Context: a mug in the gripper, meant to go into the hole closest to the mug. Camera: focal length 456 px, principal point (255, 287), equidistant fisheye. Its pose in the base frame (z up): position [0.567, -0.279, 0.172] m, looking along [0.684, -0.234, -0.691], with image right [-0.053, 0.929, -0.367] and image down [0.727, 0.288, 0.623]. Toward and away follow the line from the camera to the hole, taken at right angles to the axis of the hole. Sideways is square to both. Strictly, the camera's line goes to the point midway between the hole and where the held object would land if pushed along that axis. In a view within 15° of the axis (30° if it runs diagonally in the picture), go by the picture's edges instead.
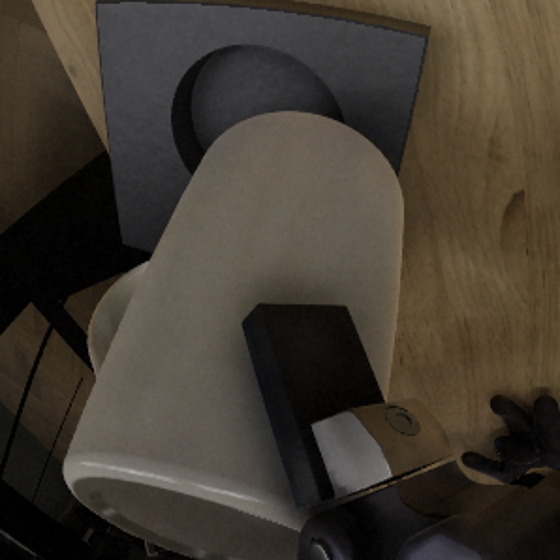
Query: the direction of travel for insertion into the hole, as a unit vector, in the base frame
[0.00, 0.00, -1.00]
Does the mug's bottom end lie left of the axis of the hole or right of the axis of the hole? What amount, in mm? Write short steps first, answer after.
Leading end at (297, 207), hole at (253, 136)
Gap along the axis ≈ 32.3 mm
Pushed straight in, it lands at (318, 173)
Its miss has a component of 73.9 px right
Scale that way ≈ 2.18 px/mm
Offset = 73.9 / 2.18 = 33.9 mm
Final answer: Right, 33.9 mm
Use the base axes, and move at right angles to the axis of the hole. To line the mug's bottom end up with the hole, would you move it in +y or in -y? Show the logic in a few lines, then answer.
Move right ≈ -33.8 mm, along [0.49, 0.87, 0.00]
Move away from the camera ≈ 5.8 mm, along [0.87, -0.49, 0.00]
y: -33.8 × 0.87 + 5.8 × -0.49 = -32.2 mm
Final answer: -y
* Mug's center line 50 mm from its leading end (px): (272, 294)
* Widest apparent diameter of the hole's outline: 187 px
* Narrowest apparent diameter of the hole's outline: 159 px
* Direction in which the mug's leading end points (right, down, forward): [0.22, -0.68, 0.70]
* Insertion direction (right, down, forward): [0.37, -0.62, 0.69]
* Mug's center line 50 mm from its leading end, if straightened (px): (250, 285)
